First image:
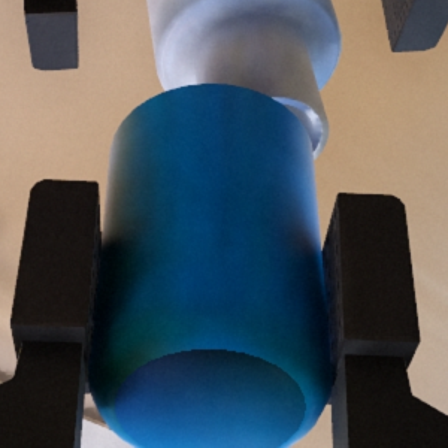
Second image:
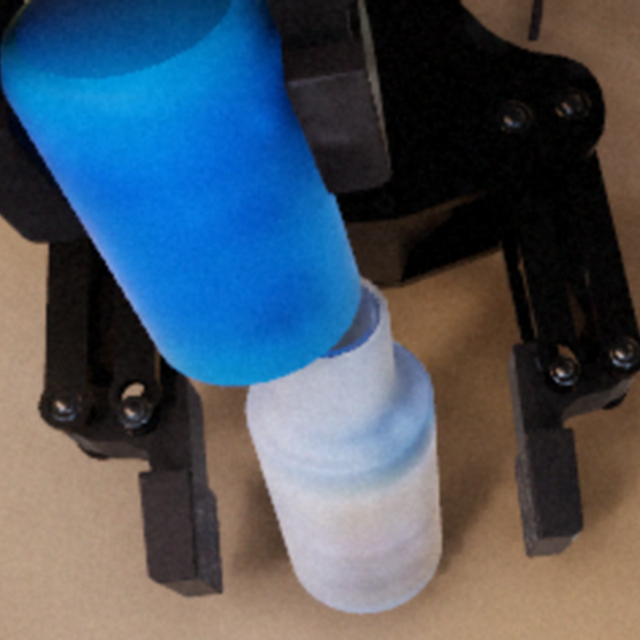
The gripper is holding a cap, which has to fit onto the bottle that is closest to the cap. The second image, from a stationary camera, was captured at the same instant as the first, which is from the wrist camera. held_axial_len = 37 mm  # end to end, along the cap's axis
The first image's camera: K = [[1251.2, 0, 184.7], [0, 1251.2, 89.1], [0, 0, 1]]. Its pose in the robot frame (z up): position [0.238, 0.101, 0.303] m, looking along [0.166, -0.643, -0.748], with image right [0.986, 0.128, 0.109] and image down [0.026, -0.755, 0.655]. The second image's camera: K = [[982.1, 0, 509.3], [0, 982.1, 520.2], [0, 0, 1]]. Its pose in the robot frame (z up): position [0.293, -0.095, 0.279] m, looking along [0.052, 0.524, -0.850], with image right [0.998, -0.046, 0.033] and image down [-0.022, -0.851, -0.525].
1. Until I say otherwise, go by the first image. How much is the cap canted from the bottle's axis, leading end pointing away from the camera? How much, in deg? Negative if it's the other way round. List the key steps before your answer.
If it were straight, the cap would be seen about 45° from end-on
It's seen about 44° from end-on
Its tail end leans 45 - 44 = 1° closer to the camera, so its leading end points farther from the camera
So: 1
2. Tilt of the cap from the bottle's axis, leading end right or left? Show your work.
Leading end at (211, 161)
30 mm back along its center line: (210, 351)
If it were straight, that would be at (245, 352)
The difference has a component of 34.2 px left
At about 9.16 px/mm, that's 34.2 / 9.16 = 3.7 mm
Its tail end leans asin(3.7 / 30) = 7° that way, so its leading end points right
So: right
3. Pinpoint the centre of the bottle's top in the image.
(268, 137)
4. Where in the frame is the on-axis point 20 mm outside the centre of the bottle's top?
(295, 253)
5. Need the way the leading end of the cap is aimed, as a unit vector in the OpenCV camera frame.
[0.02, -0.65, 0.76]
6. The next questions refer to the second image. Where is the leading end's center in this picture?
(256, 302)
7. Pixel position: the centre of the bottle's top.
(325, 315)
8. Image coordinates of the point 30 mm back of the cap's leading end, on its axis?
(158, 83)
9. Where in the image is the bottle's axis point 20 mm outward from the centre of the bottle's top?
(301, 186)
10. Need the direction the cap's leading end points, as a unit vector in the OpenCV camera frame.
[0.10, 0.52, 0.85]
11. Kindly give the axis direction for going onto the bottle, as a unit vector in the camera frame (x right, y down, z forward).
[-0.03, 0.53, 0.85]
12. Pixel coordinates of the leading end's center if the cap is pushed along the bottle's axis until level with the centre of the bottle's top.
(261, 322)
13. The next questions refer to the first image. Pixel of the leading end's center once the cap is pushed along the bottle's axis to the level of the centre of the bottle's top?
(208, 142)
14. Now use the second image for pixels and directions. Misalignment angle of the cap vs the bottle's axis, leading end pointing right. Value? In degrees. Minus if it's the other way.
7
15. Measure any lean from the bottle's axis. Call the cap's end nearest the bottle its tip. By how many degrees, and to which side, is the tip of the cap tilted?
7° to the right
